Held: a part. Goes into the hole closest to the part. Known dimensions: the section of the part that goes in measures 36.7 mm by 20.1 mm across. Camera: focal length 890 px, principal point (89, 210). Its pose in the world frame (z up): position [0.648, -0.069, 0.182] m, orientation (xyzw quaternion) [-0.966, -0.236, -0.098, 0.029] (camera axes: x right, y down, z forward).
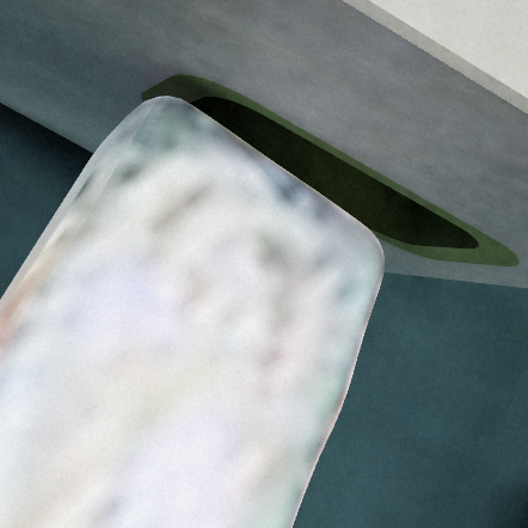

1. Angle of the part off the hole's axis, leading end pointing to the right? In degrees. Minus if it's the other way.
0
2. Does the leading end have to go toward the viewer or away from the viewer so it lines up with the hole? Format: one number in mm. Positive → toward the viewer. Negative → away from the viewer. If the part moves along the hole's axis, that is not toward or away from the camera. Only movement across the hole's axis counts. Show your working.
Leading end at (250, 182), hole at (321, 177)
Gap along the axis ≈ 4.6 mm
Pushed straight in, it lands at (267, 149)
Its miss has a component of 3.6 px toward the viewer
Scale that way ≈ 2.03 px/mm
Offset = 3.6 / 2.03 = 1.8 mm
So: -1.8
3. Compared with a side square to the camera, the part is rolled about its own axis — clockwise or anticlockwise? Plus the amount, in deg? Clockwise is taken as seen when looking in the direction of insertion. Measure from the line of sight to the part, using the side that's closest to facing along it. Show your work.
Across its leading end, its midline runs from (144, 108) to (353, 254)
Square to the camera, that would run from (134, 126) to (372, 241)
So it's rolled about 17° clockwise
So: clockwise, 17 degrees
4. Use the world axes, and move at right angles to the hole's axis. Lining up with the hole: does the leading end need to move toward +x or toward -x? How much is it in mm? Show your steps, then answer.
Move to the right ≈ 7.3 mm, along [0.94, 0.00, 0.35]
Move away from the viewer ≈ 1.8 mm, along [0.35, 0.00, -0.94]
x: 7.3 × 0.94 + 1.8 × 0.35 = 7.5 mm
So: +x, 7.5 mm
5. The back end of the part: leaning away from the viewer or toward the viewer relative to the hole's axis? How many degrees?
toward, 20 degrees
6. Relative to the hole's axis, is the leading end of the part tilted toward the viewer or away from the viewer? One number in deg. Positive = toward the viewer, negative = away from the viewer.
-20
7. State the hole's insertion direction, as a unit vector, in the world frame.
[0.00, 1.00, 0.00]
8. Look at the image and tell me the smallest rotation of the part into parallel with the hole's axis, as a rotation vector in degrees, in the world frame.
[19, 0, 7]
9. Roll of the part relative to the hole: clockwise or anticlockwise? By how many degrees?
anticlockwise, 1 degree
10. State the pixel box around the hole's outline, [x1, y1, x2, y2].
[164, 90, 500, 250]
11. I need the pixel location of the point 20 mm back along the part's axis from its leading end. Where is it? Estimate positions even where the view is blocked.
(183, 319)
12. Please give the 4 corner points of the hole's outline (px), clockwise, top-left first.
(164, 113), (221, 90), (500, 250), (399, 245)
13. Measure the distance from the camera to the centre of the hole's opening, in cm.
11.3 cm
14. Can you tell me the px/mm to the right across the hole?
8.4
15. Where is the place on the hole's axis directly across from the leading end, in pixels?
(305, 211)
